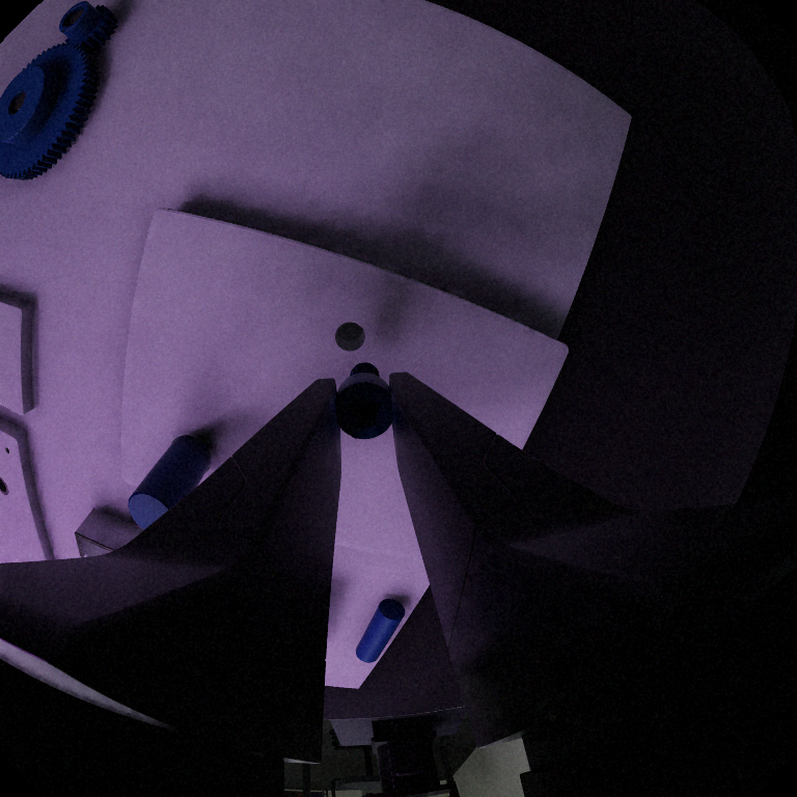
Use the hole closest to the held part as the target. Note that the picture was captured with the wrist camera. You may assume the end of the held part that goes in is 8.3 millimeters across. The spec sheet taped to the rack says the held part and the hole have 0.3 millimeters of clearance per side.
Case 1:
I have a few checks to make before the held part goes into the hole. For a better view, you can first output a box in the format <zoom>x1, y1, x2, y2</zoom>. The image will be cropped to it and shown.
<zoom>290, 300, 440, 450</zoom>
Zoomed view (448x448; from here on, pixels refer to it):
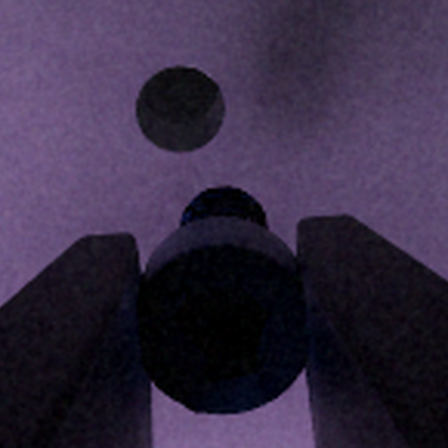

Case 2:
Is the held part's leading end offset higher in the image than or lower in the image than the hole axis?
lower

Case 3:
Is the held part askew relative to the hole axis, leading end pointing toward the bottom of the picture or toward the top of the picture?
down

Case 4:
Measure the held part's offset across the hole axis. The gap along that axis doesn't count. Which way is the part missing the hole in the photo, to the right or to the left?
It's missing it to the right.

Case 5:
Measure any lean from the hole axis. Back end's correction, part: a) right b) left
a

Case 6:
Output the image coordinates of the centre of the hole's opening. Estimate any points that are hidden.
[180, 109]

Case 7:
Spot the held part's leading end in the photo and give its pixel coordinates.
[224, 227]

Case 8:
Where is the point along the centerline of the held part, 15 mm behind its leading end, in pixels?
[221, 274]

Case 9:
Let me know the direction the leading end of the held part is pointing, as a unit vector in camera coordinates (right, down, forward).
[-0.07, -0.31, 0.95]

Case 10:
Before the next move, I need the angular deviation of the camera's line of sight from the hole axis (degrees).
11

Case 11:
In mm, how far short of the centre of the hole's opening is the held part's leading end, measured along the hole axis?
Can't tell exactly when looking along the axis: about 9 to 21 mm. A look from the side would settle it.

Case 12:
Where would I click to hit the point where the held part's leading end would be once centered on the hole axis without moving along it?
[181, 137]

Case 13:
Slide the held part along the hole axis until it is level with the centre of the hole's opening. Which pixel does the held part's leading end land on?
[218, 190]

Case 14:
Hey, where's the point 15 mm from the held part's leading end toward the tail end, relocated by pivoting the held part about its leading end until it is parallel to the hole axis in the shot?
[232, 282]
